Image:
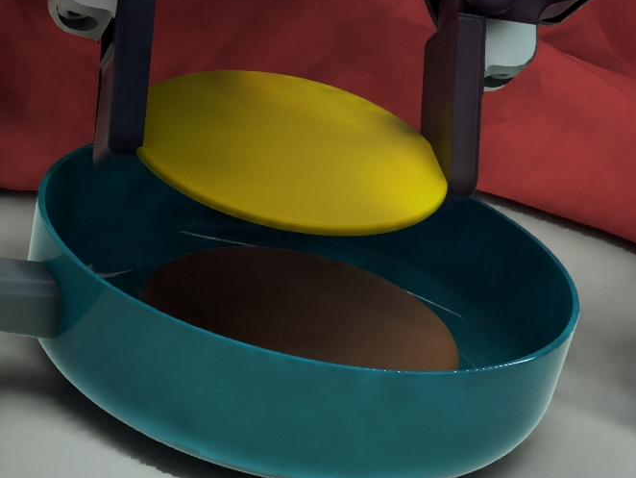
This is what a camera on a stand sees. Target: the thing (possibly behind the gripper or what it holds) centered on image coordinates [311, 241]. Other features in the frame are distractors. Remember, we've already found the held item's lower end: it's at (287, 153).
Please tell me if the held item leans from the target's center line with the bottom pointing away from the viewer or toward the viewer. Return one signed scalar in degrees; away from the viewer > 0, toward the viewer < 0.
+5
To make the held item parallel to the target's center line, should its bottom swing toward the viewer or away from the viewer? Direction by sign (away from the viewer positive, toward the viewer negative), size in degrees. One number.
-5
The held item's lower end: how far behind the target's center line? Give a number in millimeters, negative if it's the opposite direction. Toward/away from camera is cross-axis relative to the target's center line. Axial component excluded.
+0.6
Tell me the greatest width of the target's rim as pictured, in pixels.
539 px
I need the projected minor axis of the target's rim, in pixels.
214 px
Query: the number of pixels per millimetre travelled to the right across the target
4.9
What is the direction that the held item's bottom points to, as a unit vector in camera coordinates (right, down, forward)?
[-0.23, 0.85, 0.47]
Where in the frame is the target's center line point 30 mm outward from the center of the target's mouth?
(343, 106)
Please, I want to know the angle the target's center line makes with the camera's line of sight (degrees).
67 degrees
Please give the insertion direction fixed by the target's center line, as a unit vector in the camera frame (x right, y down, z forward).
[-0.23, 0.89, 0.39]
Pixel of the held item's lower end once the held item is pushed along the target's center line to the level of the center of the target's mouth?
(269, 230)
